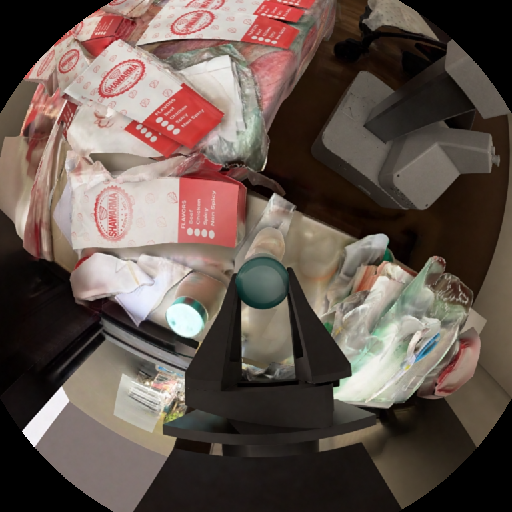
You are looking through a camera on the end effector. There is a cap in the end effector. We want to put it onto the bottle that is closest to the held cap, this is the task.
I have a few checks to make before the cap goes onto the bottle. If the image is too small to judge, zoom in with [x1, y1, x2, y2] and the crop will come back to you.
[200, 230, 300, 330]
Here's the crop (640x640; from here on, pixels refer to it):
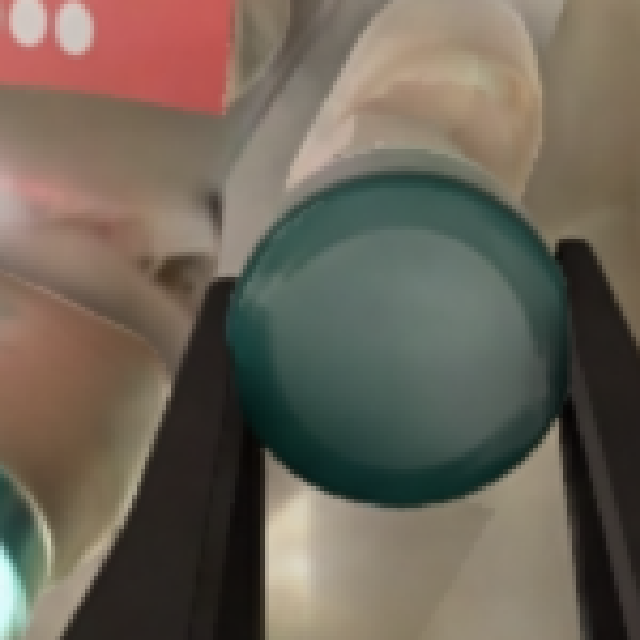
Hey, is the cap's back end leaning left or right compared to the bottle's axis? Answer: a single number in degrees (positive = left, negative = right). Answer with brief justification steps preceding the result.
Leading end at (399, 296)
20 mm back along its center line: (401, 346)
If it were straight, that would be at (398, 365)
The difference has a component of 3.0 px right
At about 9.89 px/mm, that's 3.0 / 9.89 = 0.3 mm
Its back end leans asin(0.3 / 20) = 1° that way, so its leading end points left
Final answer: -1
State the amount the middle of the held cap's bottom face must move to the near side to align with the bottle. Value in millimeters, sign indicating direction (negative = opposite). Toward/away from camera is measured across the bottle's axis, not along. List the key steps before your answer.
Leading end at (399, 296), bottle at (384, 243)
Gap along the axis ≈ 28.3 mm
Pushed straight on, it lands at (401, 223)
Its miss has a component of 21.4 px to the near side
Scale that way ≈ 6.94 px/mm
Offset = 21.4 / 6.94 = 3.1 mm
Final answer: -3.1
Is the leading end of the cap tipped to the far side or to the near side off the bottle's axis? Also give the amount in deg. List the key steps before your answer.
If it were straight, the cap would be seen about 21° from end-on
It's seen about 15° from end-on
Its back end leans 21 - 15 = 6° to the near side, so its leading end points to the far side
Final answer: far side, 6°
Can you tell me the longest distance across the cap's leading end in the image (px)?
306 px
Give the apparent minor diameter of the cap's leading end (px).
293 px
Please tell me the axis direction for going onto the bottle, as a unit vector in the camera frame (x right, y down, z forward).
[0.04, -0.26, 0.97]
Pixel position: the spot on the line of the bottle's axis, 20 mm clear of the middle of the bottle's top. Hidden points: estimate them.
(381, 295)
